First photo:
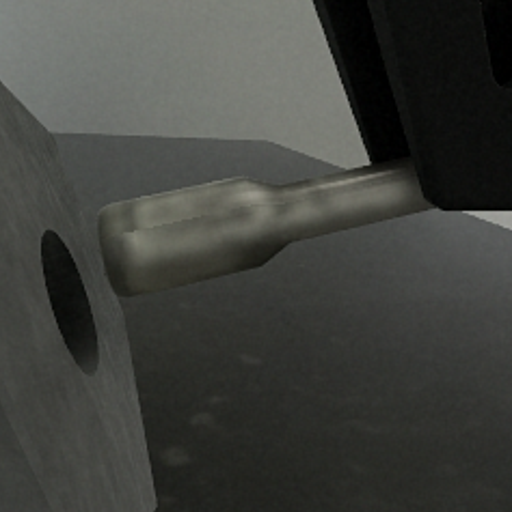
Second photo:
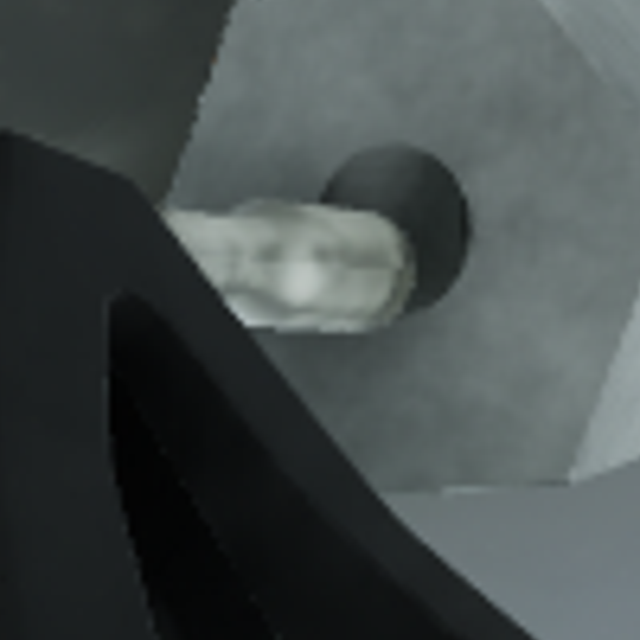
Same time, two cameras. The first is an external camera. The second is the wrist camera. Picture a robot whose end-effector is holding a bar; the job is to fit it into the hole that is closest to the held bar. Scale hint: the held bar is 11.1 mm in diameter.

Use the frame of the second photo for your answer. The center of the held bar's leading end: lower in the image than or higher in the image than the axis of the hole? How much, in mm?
lower, 3.8 mm
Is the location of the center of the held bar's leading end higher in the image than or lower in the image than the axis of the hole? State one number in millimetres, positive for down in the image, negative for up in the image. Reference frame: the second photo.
3.8
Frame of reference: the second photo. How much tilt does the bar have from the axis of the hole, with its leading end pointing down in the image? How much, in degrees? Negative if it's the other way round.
5
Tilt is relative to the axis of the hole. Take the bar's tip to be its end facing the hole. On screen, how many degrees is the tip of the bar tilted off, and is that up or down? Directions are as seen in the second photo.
5°, down
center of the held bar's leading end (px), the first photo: (105, 253)
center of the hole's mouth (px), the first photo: (71, 301)
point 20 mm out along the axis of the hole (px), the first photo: (241, 242)
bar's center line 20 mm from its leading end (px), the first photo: (275, 215)
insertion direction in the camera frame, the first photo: [-0.93, 0.31, -0.18]
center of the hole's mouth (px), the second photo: (391, 230)
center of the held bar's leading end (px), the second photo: (371, 271)
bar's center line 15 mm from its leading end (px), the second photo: (273, 263)
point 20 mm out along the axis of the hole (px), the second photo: (274, 236)
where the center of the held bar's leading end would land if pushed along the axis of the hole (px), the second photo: (397, 268)
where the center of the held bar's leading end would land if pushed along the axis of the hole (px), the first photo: (62, 268)
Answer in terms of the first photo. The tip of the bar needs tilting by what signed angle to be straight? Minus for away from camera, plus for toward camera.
-2°
